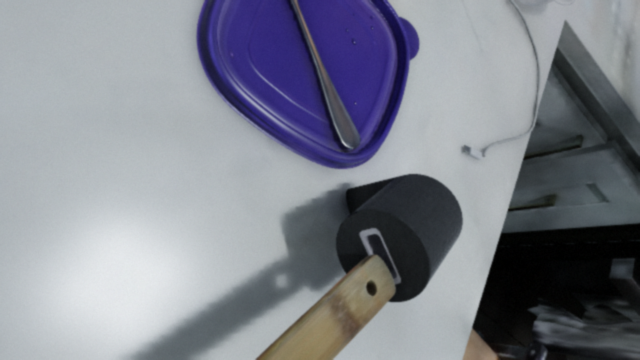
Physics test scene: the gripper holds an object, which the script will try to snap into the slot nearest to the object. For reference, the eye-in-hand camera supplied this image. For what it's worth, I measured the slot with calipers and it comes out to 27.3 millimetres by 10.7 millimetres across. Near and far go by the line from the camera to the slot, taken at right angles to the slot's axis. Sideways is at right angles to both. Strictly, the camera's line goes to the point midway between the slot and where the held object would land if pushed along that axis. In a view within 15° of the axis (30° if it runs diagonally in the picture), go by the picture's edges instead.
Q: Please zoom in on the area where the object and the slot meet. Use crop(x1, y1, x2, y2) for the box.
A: crop(300, 190, 460, 350)
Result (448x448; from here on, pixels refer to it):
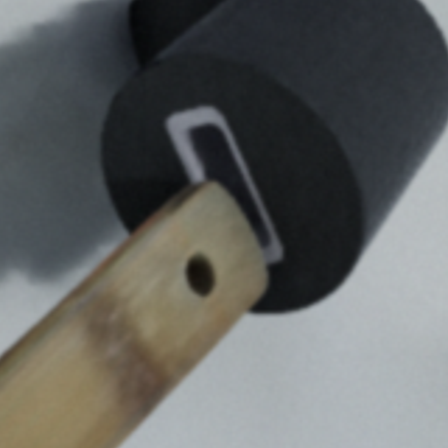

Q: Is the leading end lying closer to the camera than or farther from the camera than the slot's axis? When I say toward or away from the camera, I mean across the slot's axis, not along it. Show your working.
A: Leading end at [238, 225], slot at [224, 188]
Gap along the axis ≈ 0.6 mm
Pushed straight in, it lands at [239, 223]
Its miss has a component of 16.2 px farther from the camera
Scale that way ≈ 3.95 px/mm
Offset = 16.2 / 3.95 = 4.1 mm
Answer: farther

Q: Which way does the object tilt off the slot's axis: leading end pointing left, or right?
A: right

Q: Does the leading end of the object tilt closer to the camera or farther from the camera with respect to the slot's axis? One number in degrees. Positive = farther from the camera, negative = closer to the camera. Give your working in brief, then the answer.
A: If it were straight, the object would be seen about 40° from end-on
It's seen about 46° from end-on
Its tail end leans 46 - 40 = 6° farther from the camera, so its leading end points closer to the camera
Answer: -6

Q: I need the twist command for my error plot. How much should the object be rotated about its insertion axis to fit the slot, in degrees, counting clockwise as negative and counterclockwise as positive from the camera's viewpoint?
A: -5°

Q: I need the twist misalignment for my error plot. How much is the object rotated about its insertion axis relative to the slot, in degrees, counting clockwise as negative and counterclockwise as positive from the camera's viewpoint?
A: 5°
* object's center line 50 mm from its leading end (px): [84, 374]
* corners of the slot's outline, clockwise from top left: [174, 131], [218, 120], [275, 246], [229, 253]
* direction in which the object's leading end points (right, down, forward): [0.62, -0.35, 0.70]
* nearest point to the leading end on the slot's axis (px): [222, 189]
